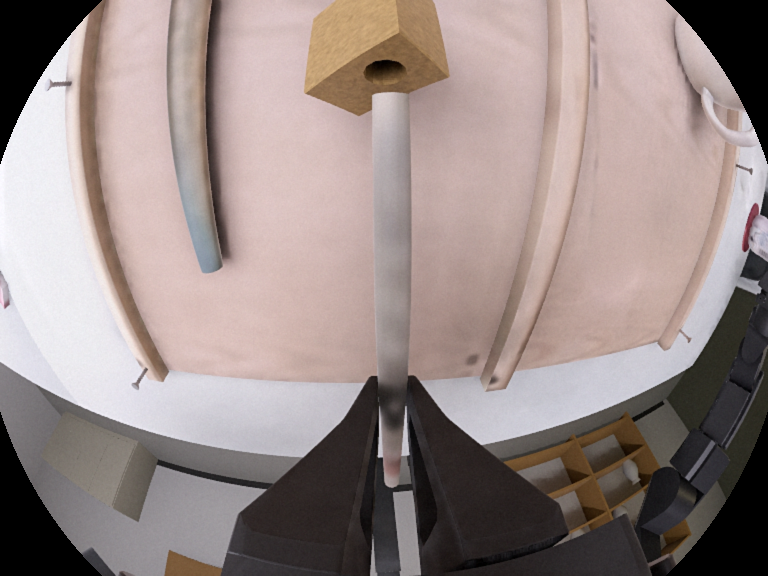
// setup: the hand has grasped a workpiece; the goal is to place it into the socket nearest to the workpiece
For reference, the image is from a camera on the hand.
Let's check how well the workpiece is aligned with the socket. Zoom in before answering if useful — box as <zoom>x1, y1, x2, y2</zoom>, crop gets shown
<zoom>280, 0, 540, 260</zoom>
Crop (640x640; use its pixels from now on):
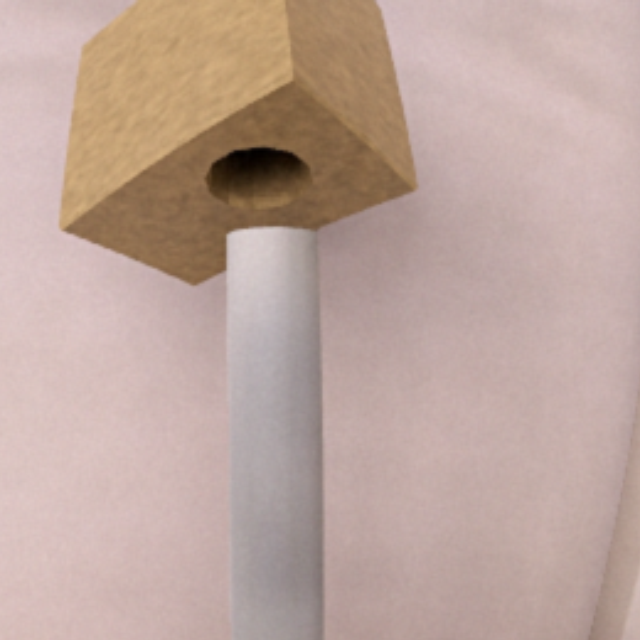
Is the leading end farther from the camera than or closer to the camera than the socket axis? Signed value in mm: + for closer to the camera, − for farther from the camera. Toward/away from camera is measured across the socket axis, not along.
-0.1
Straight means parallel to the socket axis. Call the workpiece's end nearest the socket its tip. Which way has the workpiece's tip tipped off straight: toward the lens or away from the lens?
Toward the lens, by 27°.
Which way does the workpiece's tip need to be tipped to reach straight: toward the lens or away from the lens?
Away from the lens, by 27°.
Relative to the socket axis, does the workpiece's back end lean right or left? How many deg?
Left, 2 degrees
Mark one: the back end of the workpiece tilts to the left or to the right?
left
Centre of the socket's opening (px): (259, 179)
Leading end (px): (273, 233)
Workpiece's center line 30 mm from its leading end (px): (277, 544)
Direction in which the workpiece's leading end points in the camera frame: [-0.02, -0.85, -0.53]
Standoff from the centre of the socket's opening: 6.7 mm
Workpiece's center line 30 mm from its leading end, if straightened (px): (287, 557)
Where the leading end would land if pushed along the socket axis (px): (270, 179)
